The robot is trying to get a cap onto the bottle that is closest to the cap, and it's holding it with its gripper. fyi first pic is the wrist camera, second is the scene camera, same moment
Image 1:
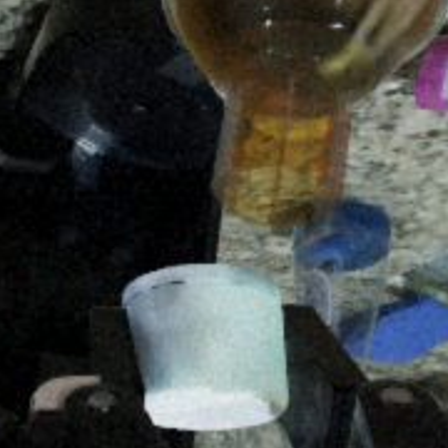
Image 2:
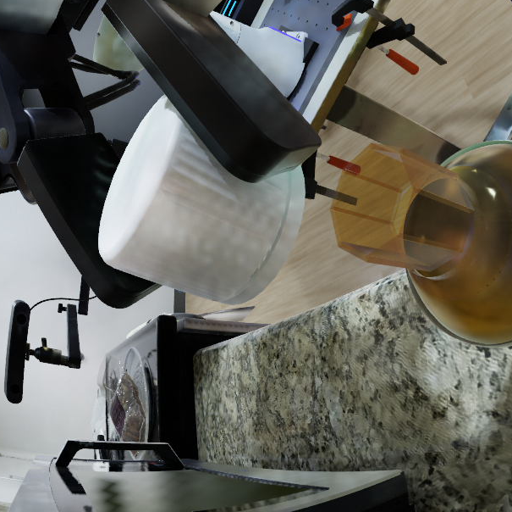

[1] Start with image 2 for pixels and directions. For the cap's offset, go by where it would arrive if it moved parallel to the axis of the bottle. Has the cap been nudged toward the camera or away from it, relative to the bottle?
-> Away from it
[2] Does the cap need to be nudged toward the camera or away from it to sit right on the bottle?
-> Toward it
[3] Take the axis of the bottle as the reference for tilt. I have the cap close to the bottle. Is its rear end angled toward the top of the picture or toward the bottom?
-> Top
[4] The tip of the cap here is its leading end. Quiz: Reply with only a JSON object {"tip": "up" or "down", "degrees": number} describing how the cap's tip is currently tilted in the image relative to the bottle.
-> {"tip": "down", "degrees": 9}
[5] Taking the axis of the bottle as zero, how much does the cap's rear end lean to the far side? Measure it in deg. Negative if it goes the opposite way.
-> -5
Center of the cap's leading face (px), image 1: [200, 295]
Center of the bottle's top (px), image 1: [274, 197]
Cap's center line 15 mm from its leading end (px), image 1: [201, 365]
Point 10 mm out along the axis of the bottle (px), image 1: [268, 239]
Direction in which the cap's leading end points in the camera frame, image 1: [0.05, -0.92, 0.38]
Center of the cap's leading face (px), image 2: [248, 223]
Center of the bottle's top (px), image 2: [369, 200]
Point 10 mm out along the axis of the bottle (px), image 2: [334, 189]
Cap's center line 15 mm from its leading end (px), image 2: [179, 194]
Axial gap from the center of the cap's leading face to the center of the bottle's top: 24 mm
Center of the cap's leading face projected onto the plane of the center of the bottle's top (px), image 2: [343, 243]
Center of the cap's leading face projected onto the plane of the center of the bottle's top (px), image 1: [218, 192]
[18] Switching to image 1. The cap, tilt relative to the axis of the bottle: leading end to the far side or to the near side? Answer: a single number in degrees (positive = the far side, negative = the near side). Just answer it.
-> 1
